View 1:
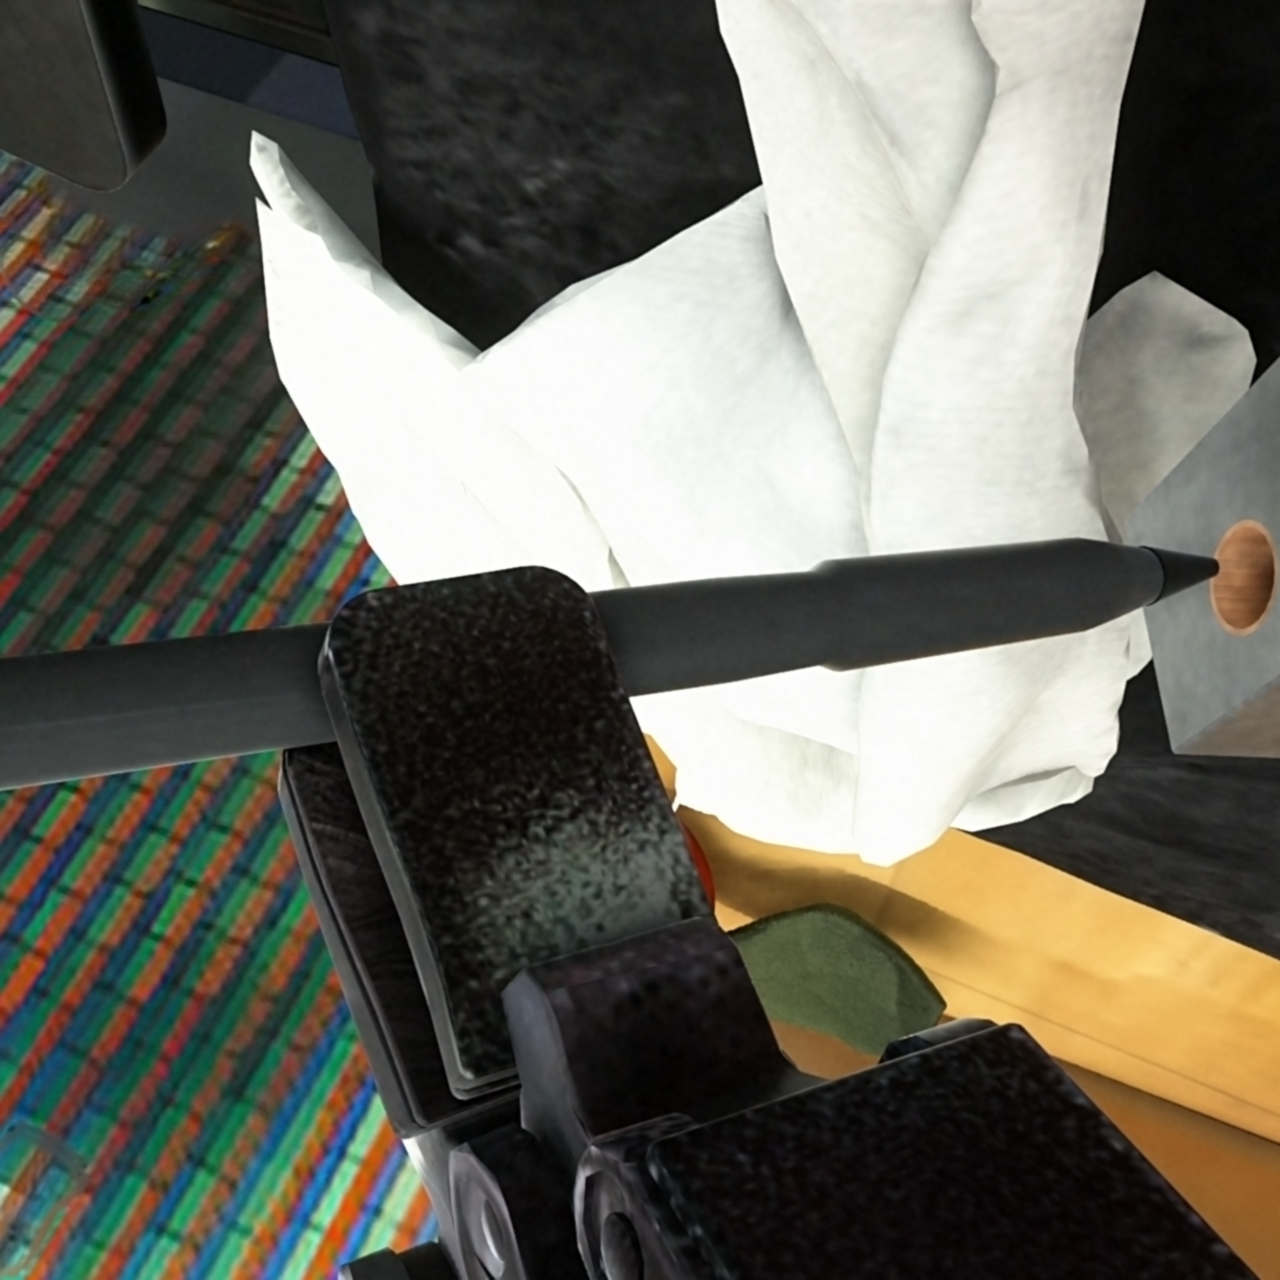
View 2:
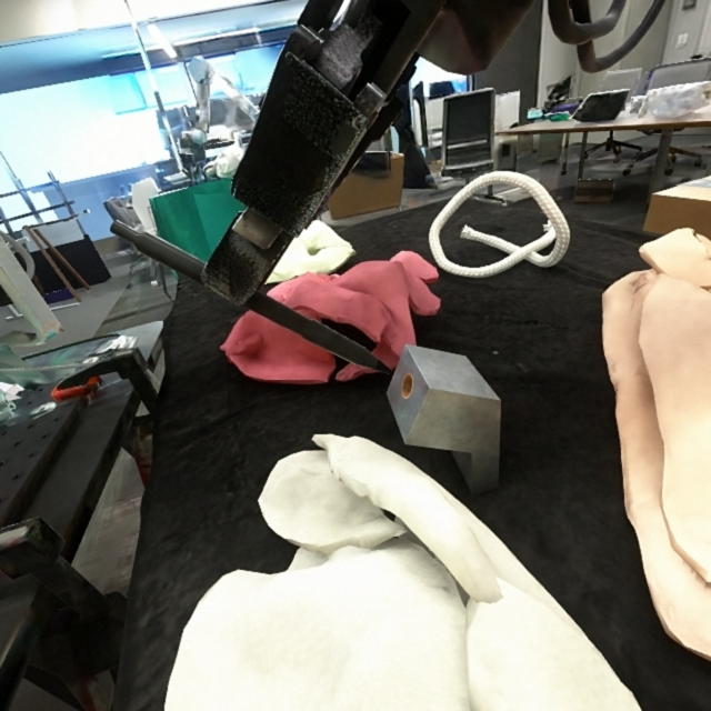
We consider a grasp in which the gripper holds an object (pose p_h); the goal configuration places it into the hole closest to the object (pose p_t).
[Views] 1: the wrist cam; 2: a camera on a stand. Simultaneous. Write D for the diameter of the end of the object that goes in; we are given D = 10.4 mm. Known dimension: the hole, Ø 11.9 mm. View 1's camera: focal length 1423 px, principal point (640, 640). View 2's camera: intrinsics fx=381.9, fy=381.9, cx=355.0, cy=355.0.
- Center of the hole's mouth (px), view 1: (1243, 577)
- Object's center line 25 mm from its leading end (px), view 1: (1031, 590)
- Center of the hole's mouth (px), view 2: (407, 385)
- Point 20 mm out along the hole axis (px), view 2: (371, 379)

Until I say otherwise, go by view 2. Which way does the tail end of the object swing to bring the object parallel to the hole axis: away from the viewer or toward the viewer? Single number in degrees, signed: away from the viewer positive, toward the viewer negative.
0
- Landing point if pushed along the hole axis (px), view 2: (405, 375)
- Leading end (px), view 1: (1212, 567)
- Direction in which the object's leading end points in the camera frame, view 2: [0.86, 0.45, 0.24]
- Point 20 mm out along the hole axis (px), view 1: (1083, 567)

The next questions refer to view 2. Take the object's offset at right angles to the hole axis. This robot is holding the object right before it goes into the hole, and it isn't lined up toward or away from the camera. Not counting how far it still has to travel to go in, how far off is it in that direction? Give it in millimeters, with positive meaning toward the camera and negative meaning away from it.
-4.3 mm

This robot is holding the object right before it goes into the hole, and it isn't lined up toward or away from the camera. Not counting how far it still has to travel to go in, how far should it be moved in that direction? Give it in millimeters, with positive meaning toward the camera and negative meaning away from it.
+4.3 mm

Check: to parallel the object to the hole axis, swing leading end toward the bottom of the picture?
No

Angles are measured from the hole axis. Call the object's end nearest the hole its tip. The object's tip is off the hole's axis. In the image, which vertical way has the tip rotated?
Down
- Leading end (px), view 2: (391, 372)
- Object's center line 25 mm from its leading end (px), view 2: (350, 350)
